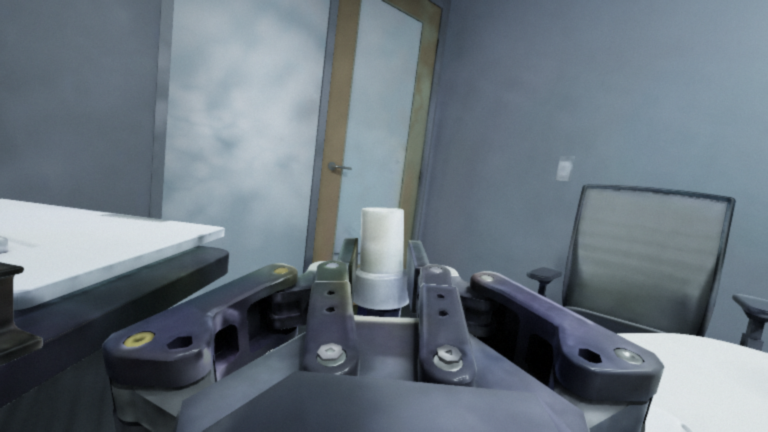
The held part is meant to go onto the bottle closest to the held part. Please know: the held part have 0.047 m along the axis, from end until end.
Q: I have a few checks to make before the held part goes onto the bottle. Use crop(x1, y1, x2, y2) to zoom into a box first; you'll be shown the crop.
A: crop(270, 180, 470, 380)
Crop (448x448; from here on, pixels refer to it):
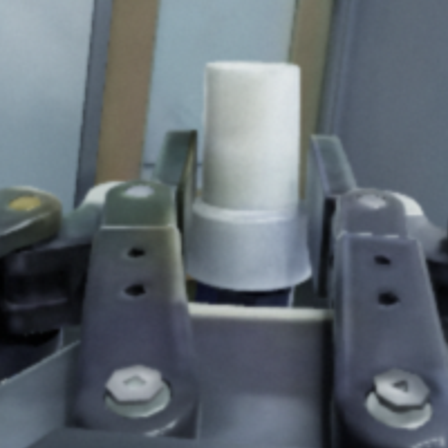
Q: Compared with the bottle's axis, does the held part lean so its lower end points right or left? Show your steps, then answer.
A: Lower end at (248,269)
30 mm back along its center line: (251,139)
If it were straight, that would be at (265,141)
The difference has a component of 13.9 px left
At about 4.42 px/mm, that's 13.9 / 4.42 = 3.1 mm
Its back end leans asin(3.1 / 30) = 6° that way, so its lower end points right
Final answer: right
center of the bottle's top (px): (247,278)
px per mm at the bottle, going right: 4.2
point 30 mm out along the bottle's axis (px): (262,154)
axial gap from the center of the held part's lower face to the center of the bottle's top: 3.9 mm
